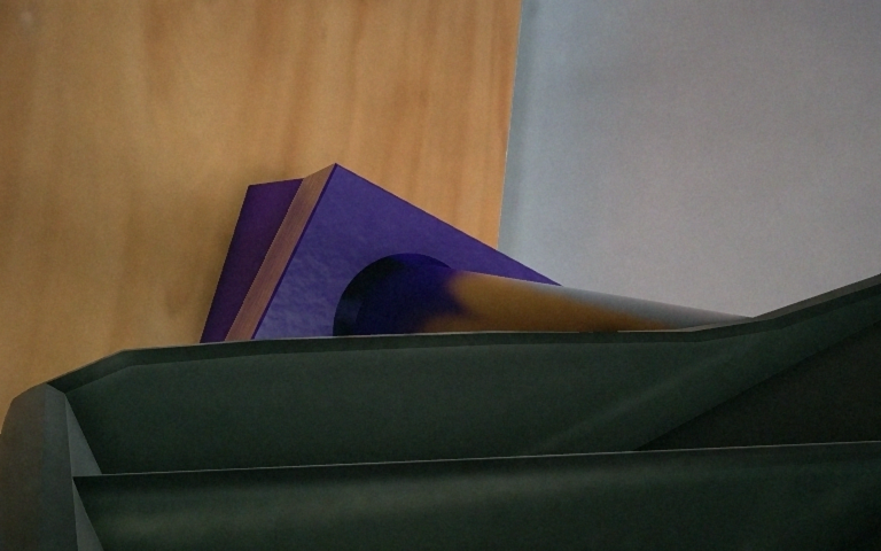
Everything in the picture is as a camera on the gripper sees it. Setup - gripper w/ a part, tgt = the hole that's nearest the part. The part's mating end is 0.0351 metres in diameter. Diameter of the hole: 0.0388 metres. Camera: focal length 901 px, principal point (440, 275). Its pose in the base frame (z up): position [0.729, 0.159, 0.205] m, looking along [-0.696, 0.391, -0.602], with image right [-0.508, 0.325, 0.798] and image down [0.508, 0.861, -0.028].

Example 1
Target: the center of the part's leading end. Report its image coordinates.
(421, 335)
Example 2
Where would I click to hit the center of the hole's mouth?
(408, 330)
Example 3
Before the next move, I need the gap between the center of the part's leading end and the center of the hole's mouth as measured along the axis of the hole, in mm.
2.7 mm
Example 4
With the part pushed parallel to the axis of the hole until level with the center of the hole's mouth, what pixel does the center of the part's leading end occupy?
(417, 334)
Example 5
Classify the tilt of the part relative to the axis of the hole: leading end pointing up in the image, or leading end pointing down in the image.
Up
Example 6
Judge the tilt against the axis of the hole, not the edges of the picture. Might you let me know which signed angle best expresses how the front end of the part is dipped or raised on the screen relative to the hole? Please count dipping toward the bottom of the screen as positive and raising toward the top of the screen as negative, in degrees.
-4°
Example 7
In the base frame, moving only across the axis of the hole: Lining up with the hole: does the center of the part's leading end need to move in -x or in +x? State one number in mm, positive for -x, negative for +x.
-1.2
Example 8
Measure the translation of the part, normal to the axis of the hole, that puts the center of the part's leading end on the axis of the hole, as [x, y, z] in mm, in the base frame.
[1.2, -1.9, -1.2]
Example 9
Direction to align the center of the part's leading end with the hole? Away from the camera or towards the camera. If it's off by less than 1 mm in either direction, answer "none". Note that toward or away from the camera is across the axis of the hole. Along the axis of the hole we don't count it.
Towards
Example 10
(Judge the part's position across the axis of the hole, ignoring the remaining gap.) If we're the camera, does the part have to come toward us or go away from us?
toward us
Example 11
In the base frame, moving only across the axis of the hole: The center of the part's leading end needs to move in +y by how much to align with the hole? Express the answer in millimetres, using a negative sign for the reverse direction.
-1.9
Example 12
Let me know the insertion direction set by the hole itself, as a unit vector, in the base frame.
[-0.47, 0.25, -0.85]
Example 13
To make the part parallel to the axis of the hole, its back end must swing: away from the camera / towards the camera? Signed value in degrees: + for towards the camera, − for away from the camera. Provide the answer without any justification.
-1
